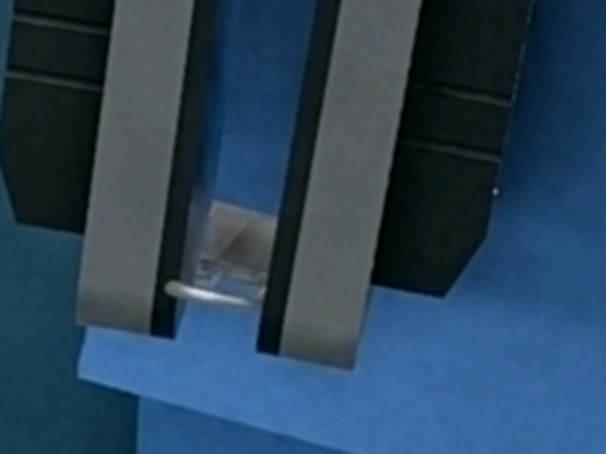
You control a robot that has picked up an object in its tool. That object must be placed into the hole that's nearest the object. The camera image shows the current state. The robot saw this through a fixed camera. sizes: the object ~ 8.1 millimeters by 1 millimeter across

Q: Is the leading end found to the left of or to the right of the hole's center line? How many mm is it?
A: 0 mm
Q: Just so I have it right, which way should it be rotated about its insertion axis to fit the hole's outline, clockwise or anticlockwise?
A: Clockwise
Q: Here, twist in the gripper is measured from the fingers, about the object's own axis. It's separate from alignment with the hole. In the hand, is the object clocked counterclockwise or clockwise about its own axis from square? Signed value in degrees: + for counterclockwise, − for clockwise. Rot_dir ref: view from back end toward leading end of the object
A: -1
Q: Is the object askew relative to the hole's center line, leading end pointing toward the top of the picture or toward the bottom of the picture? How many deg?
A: Down, 12 degrees
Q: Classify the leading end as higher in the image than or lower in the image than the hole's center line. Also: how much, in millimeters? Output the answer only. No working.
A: Higher, 2 mm
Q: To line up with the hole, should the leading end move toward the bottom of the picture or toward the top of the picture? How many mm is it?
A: Down, 2 mm
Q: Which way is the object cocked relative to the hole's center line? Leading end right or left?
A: Left
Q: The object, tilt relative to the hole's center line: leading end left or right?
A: Left
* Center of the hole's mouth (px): [281, 257]
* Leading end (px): [245, 272]
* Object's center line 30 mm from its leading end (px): [216, 298]
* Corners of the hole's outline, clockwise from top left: [210, 205], [366, 247], [352, 309], [196, 266]
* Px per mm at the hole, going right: 13.6
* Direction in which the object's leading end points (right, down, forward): [0.05, -0.02, 1.00]
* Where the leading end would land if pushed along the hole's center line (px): [278, 234]
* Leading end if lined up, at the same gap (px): [248, 296]
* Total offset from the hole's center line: 2 mm
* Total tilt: 15 degrees
